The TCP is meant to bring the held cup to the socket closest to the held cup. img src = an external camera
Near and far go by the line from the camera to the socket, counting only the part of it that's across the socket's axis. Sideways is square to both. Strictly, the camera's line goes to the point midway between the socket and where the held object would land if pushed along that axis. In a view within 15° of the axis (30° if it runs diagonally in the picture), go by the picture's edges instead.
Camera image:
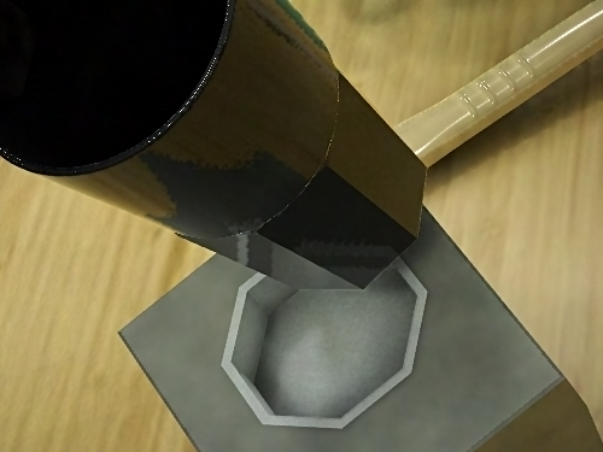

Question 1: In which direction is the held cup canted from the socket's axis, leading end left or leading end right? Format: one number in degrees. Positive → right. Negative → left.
8
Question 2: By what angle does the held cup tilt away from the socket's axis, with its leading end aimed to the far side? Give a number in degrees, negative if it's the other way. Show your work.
Leading end at (345, 206)
50 mm back along its center line: (258, 144)
If it were straight, that would be at (274, 120)
The difference has a component of 6.4 px to the near side
At about 2.93 px/mm, that's 6.4 / 2.93 = 2.2 mm
Its back end leans asin(2.2 / 50) = 3° that way, so its leading end points to the far side
So: 3
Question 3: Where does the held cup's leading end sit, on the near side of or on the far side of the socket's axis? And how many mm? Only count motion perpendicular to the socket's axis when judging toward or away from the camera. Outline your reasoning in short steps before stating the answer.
Leading end at (345, 206), socket at (323, 328)
Gap along the axis ≈ 9.2 mm
Pushed straight in, it lands at (357, 221)
Its miss has a component of 59.0 px to the far side
Scale that way ≈ 2.89 px/mm
Offset = 59.0 / 2.89 = 20.4 mm
So: 20.4 mm to the far side
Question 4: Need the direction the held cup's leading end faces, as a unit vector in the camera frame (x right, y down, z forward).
[0.47, 0.32, 0.82]
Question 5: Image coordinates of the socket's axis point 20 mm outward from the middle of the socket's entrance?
(295, 298)
